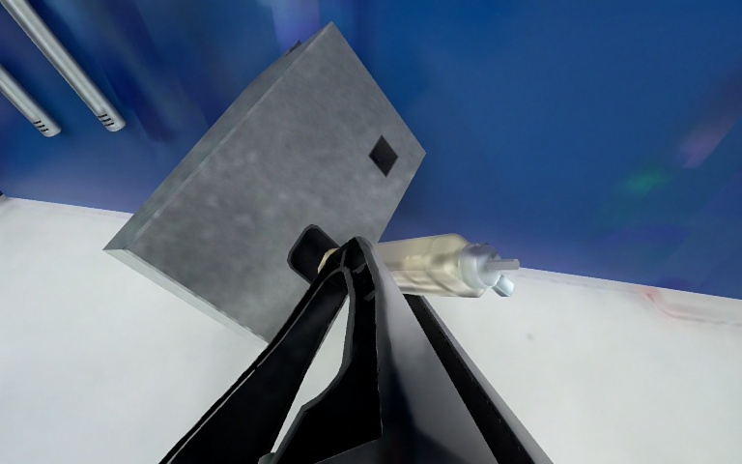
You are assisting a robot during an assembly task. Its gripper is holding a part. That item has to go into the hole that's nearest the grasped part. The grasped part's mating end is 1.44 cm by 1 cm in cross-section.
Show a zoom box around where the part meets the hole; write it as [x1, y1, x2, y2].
[230, 170, 470, 410]
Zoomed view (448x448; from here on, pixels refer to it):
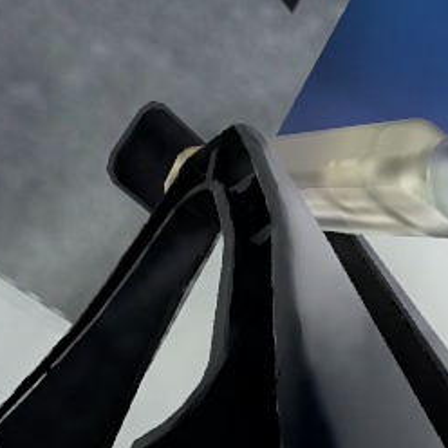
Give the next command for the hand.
Swing the part's rear end 3° toward the bottom of the picture and 6° away from the viewer, pivoting on its leading end. Roll it 7° clockwise, as seen from its rear end. Move the part 3.3 mm toward the top of the picture and 5.9 mm toward the viewer. Then guide it straight in.
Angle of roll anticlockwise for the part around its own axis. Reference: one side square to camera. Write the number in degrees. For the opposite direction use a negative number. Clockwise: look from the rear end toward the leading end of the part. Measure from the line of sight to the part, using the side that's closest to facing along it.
-30
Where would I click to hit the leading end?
x=199, y=188
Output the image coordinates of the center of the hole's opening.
x=168, y=168
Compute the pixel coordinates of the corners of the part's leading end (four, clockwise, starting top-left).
x=179, y=145, x=238, y=183, x=218, y=230, x=156, y=193
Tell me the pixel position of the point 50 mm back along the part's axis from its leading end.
x=417, y=180
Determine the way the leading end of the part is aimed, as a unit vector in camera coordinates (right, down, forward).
[-0.59, 0.10, 0.80]
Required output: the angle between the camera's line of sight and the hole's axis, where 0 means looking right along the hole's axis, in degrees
34°
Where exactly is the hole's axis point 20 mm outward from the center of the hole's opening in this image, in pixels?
x=244, y=170
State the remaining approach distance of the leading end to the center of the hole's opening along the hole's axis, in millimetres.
1.0 mm
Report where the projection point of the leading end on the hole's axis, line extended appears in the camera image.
x=172, y=168
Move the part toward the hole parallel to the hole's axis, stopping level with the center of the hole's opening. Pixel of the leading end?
x=195, y=188
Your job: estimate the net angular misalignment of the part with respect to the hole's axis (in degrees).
7°
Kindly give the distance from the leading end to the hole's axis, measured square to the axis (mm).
6.8 mm
